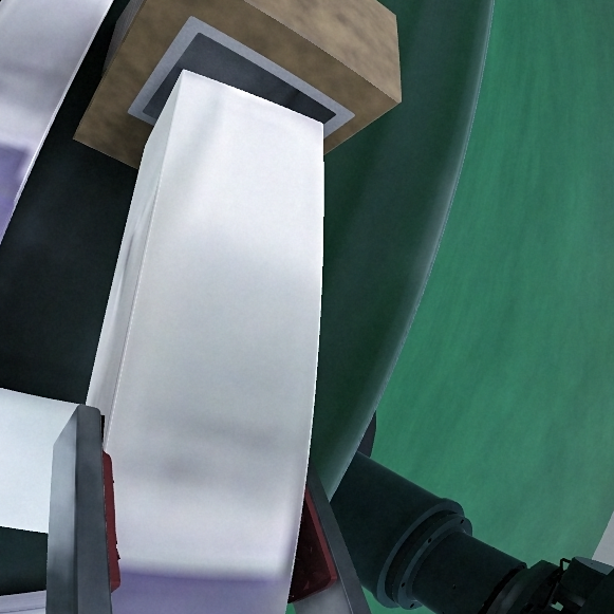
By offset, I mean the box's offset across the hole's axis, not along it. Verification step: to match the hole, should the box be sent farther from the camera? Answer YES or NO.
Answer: NO
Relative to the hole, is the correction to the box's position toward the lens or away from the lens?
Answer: Toward the lens
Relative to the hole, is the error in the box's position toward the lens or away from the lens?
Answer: Away from the lens
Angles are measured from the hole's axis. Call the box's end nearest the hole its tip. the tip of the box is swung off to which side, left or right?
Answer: left
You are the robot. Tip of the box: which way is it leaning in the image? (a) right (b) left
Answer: b
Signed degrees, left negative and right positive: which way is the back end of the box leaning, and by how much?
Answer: +6°
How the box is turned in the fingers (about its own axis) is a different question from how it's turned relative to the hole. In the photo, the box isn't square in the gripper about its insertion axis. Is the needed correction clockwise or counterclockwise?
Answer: Clockwise
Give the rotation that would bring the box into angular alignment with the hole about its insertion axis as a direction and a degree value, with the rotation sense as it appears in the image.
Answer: clockwise 7 deg
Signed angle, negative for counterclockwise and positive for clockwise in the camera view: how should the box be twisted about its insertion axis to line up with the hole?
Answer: 7°
